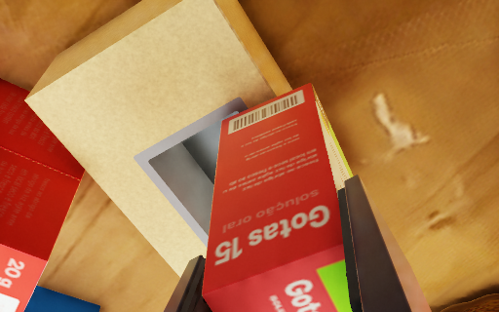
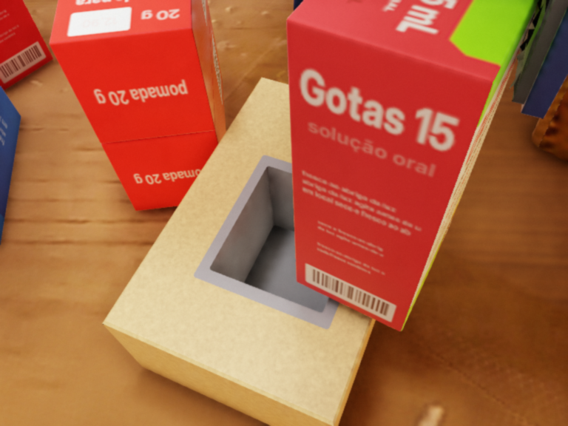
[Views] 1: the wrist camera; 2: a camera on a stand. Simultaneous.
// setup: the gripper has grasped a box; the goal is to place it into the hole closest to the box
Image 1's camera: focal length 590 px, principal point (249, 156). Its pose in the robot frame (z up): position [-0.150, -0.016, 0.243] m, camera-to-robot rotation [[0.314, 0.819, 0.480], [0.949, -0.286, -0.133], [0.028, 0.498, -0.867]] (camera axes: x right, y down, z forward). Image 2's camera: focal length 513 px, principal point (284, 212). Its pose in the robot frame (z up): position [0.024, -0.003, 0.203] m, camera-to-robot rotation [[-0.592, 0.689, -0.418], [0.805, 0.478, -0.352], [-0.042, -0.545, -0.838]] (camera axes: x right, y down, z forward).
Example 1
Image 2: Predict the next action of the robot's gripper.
Tilt the box's back end 3° closer to the camera, pivoting on its leading end. Twist it 6° counterclockwise, as seen from its back end. Move the box 26 mm left and 7 mm farther from the camera. Then push it straight in.
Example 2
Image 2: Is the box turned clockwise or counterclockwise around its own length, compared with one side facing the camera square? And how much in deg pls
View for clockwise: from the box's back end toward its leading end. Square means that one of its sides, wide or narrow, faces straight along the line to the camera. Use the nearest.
clockwise, 14°
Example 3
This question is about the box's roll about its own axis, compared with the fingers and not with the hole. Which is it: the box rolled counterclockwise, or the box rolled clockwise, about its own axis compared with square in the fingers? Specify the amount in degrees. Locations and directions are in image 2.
clockwise, 6°
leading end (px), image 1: (288, 148)
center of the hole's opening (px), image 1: (224, 181)
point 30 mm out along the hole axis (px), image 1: (224, 231)
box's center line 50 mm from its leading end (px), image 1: (298, 232)
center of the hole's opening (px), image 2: (292, 232)
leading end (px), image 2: (374, 254)
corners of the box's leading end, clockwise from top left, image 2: (352, 189), (448, 228), (400, 333), (295, 282)
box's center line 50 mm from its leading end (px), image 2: (397, 139)
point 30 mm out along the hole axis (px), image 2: (289, 175)
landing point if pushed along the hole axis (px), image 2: (373, 258)
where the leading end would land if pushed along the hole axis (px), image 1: (287, 145)
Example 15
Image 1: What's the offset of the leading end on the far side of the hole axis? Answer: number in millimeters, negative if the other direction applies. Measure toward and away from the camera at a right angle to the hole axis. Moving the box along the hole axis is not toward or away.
-13
